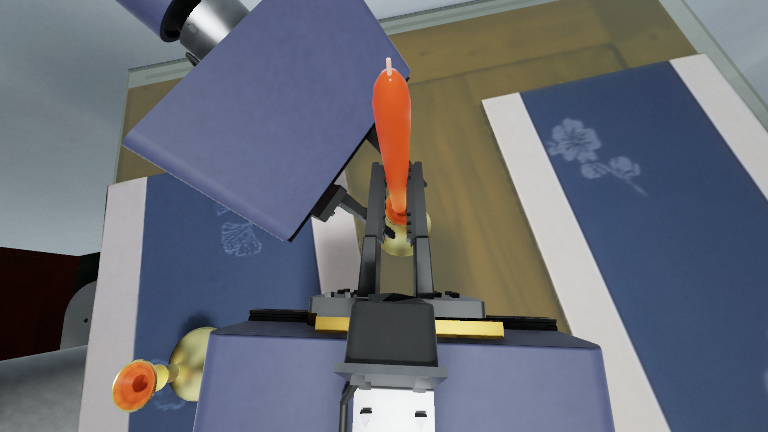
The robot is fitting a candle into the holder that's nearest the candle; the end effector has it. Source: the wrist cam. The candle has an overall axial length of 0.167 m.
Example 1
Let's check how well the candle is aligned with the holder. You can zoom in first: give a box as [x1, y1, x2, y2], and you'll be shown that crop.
[340, 170, 440, 270]
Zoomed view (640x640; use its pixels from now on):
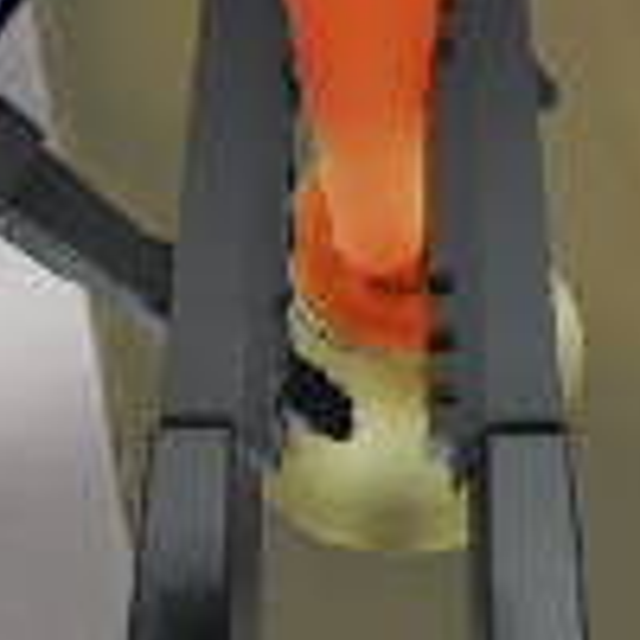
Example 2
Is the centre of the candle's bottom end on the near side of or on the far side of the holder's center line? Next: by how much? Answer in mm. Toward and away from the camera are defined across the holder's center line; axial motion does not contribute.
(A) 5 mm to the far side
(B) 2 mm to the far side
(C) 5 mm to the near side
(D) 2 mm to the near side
D
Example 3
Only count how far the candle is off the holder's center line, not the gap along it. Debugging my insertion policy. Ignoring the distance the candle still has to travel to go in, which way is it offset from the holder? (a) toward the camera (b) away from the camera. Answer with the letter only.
a
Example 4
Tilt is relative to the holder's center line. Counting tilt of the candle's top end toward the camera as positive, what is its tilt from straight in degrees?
9°
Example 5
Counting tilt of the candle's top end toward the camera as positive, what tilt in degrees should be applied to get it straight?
-9°
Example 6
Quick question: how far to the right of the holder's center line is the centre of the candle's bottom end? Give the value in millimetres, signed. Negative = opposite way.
-3
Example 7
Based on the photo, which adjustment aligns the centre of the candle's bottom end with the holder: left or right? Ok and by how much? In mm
Right, 3 mm
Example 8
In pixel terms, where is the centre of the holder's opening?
[401, 240]
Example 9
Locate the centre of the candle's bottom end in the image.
[379, 232]
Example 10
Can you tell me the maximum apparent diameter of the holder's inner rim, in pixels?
224 px
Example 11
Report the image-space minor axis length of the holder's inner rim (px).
210 px
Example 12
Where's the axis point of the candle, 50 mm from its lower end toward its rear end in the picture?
[372, 147]
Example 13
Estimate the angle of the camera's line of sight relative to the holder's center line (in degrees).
19 degrees
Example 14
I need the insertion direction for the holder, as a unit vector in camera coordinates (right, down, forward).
[0.06, 0.29, 0.95]
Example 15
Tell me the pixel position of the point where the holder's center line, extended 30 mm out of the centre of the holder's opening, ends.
[404, 159]
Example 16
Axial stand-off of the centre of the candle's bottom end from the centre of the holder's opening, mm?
Unclear from this far: probably 1 to 25 mm. A closer look would help.
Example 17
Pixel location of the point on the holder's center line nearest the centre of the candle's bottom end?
[402, 219]
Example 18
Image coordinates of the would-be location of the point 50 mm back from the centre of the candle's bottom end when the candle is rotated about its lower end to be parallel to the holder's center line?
[378, 73]
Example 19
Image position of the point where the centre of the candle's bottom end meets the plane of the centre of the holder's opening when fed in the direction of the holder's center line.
[379, 253]
